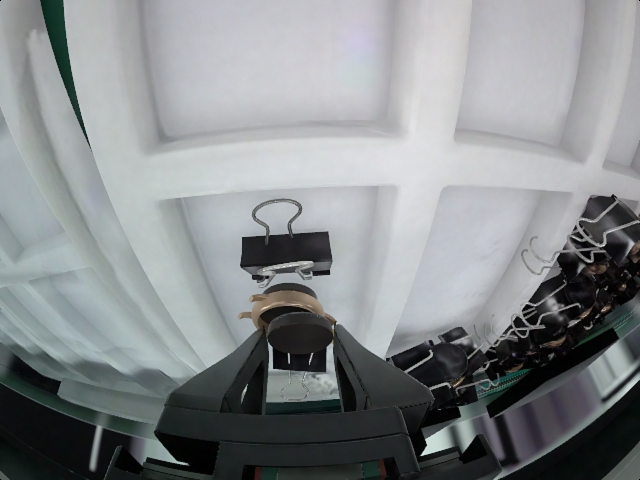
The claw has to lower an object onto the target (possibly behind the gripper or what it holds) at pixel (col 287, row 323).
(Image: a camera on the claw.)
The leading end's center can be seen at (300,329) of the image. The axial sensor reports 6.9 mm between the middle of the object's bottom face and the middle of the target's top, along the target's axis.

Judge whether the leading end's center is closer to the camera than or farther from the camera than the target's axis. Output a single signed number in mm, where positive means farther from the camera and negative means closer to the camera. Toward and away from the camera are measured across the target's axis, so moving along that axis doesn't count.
-5
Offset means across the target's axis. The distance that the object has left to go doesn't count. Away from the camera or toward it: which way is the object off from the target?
toward
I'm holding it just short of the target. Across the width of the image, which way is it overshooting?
To the right.
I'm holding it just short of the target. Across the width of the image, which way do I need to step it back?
To the left.
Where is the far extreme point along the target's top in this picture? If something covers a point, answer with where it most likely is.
(288,340)
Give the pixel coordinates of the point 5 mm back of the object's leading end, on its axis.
(300,337)
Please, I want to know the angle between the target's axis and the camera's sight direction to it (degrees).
57°
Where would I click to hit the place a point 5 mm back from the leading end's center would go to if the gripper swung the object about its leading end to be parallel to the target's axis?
(300,337)
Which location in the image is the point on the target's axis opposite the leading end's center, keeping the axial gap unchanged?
(287,334)
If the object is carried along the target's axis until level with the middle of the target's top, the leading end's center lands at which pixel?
(299,318)
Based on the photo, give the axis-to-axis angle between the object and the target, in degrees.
1°
